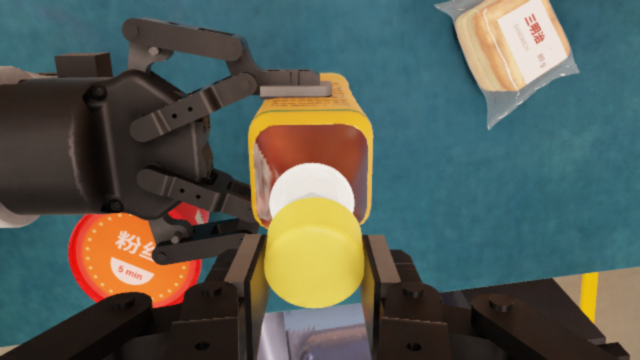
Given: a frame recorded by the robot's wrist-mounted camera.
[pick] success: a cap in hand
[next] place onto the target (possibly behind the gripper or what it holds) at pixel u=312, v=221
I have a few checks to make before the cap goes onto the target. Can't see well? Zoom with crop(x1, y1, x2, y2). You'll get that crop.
crop(250, 150, 420, 320)
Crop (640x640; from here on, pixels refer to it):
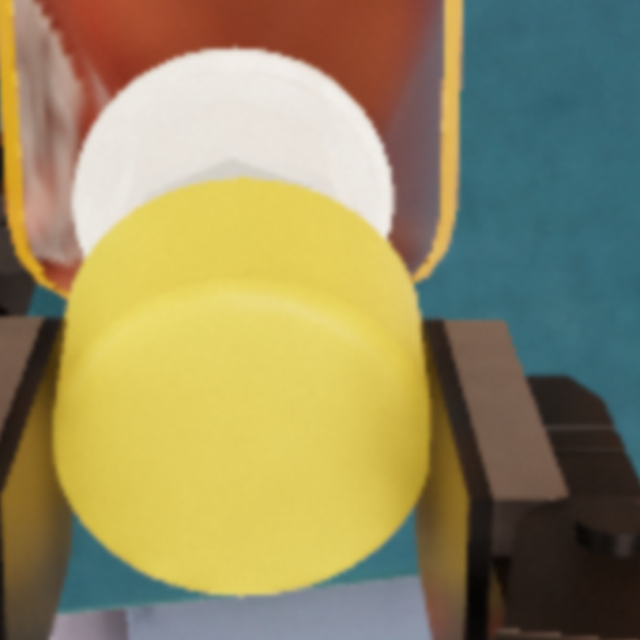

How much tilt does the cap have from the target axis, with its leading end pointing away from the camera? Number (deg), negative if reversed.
-7.5

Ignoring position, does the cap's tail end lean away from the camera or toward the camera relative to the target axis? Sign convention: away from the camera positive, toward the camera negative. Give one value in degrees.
7.5
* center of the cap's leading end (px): [242, 332]
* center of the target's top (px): [234, 270]
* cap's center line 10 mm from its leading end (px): [242, 399]
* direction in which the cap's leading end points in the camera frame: [-0.01, -0.44, 0.90]
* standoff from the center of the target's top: 13.4 mm
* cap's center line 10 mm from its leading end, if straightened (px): [243, 385]
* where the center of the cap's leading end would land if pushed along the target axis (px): [241, 271]
